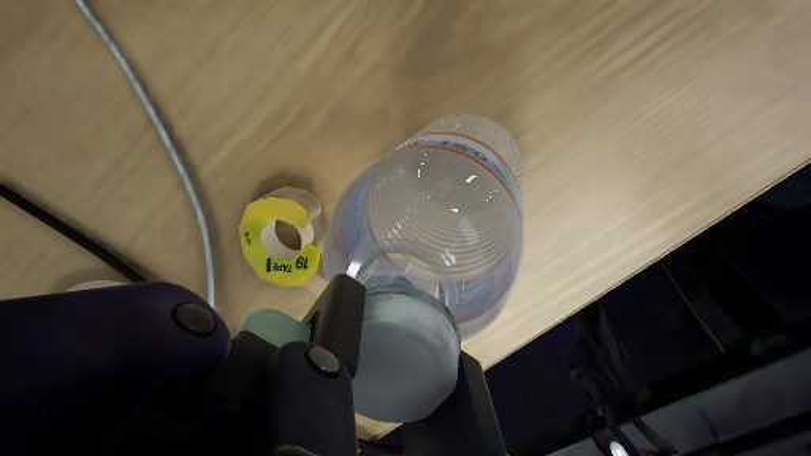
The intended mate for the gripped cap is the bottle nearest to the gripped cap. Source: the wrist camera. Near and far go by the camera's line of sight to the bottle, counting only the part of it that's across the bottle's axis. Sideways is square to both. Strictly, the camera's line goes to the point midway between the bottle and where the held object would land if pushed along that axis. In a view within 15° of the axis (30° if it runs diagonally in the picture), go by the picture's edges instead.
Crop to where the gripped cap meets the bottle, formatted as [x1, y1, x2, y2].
[330, 220, 550, 440]
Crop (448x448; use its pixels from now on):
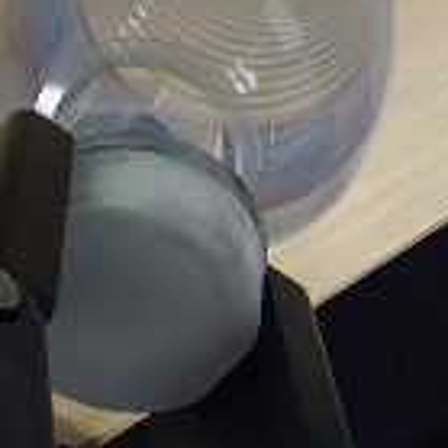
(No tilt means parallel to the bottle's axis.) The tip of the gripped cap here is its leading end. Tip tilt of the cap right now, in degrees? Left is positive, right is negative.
+9°
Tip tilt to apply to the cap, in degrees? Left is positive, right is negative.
-9°
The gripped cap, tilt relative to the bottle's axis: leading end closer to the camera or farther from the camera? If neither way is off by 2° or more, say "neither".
Closer
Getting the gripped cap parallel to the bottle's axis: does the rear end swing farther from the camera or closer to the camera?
Closer
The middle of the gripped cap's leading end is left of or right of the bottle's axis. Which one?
Right
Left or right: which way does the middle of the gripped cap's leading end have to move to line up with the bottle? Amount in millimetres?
3.9 mm left
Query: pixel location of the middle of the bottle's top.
[123, 187]
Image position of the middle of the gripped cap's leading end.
[135, 240]
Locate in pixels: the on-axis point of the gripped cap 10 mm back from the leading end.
[124, 302]
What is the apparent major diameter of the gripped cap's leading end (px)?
263
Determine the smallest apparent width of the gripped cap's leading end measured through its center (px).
209
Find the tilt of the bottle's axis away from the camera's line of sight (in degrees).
29
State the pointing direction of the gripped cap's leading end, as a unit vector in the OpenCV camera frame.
[0.09, -0.45, 0.89]
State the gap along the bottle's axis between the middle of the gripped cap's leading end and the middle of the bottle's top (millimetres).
12.2
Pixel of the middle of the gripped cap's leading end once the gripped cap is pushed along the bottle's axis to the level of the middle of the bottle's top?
[157, 192]
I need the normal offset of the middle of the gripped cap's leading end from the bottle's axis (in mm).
4.2
